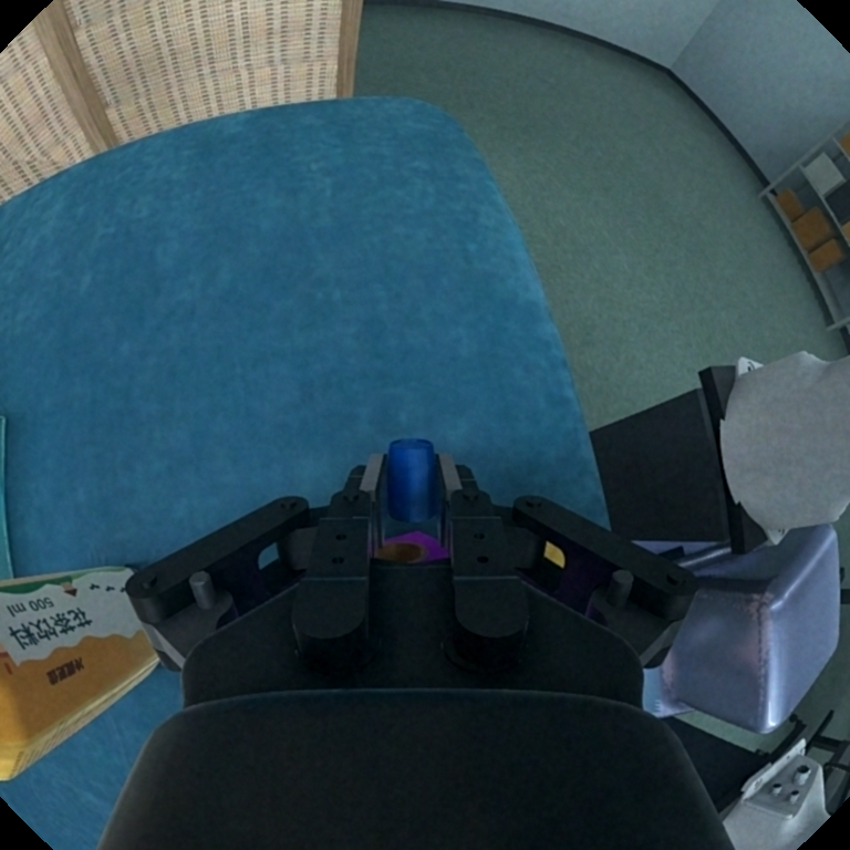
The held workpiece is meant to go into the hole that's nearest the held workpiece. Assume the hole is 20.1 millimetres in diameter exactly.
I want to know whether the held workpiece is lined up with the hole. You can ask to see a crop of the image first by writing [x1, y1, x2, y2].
[300, 370, 530, 600]
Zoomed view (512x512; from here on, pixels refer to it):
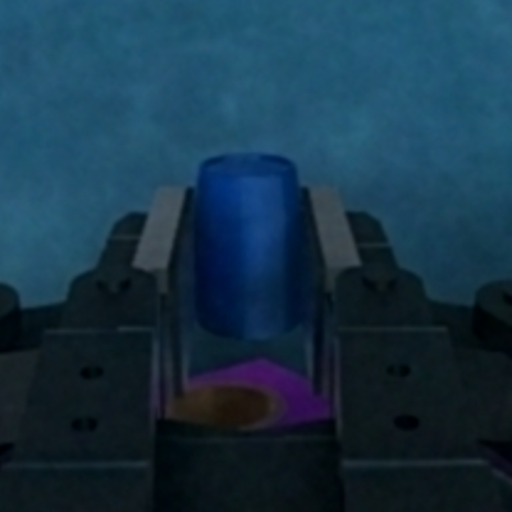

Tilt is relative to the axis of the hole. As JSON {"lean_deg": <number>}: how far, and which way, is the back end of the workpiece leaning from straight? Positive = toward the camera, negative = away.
{"lean_deg": 5}

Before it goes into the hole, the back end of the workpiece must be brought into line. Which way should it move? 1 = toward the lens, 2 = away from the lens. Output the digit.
2

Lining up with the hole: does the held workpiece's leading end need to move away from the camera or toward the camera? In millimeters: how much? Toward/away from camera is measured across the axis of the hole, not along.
away, 3.1 mm

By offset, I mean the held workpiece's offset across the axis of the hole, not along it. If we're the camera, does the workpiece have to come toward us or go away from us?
away from us

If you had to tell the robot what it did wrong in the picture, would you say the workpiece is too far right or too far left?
I'd say it's too far right.

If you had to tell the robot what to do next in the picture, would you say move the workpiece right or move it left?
I'd say move it left.

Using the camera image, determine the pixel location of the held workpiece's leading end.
(249, 318)

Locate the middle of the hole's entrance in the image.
(221, 406)

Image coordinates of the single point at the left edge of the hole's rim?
(168, 407)

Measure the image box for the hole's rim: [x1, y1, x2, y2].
[168, 385, 273, 429]

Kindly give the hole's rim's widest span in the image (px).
105 px

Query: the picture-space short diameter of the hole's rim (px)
44 px

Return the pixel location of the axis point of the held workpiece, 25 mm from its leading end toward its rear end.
(247, 186)

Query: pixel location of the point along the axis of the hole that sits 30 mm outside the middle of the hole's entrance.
(215, 256)

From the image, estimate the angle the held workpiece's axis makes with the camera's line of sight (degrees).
66 deg

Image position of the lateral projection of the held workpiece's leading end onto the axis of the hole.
(217, 314)

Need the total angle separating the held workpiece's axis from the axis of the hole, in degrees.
5 deg
